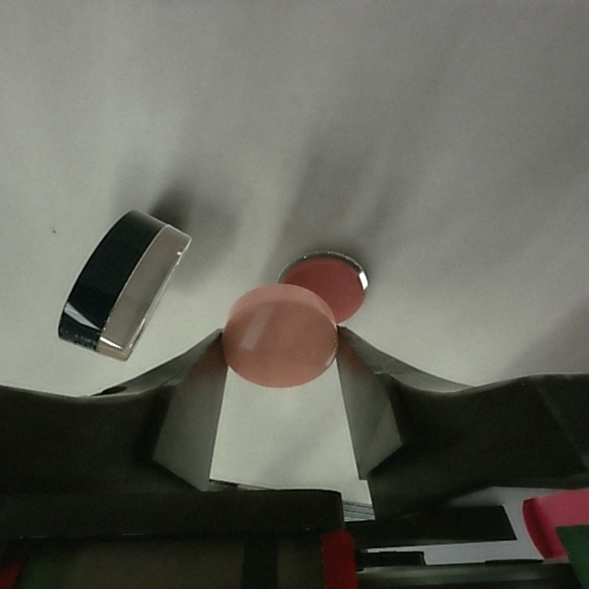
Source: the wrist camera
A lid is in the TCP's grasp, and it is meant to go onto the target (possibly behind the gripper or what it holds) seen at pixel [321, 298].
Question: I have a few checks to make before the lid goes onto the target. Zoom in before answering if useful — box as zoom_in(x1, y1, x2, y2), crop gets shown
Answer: zoom_in(140, 170, 440, 470)
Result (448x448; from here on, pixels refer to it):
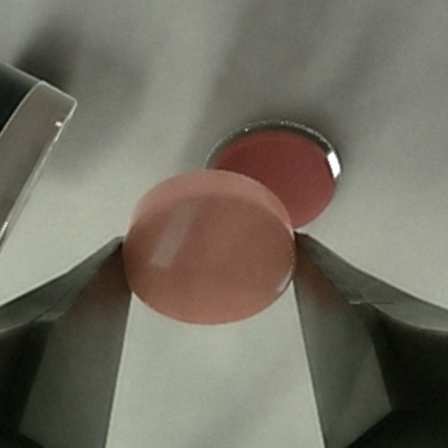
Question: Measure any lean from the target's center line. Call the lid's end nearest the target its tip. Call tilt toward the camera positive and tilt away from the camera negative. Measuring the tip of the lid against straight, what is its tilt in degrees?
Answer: -8°
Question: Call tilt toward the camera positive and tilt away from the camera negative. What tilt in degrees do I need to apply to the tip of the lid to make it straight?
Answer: +8°
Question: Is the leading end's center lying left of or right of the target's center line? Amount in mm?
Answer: Left, 22.7 mm
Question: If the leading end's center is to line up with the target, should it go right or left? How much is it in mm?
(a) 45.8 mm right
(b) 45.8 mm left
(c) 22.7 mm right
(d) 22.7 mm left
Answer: c
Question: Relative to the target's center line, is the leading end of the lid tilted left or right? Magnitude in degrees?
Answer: Left, 3 degrees
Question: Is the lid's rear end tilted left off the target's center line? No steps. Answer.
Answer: No
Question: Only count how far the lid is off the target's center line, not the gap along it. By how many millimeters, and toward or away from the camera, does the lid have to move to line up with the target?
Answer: 1.5 mm away from the camera.
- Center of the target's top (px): (271, 191)
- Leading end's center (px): (210, 240)
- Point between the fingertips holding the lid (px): (209, 230)
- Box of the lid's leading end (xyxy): [127, 169, 291, 298]
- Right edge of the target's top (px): (335, 190)
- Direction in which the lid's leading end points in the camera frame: [-0.03, -0.53, 0.85]
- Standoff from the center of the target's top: 26.1 mm
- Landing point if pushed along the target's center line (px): (213, 190)
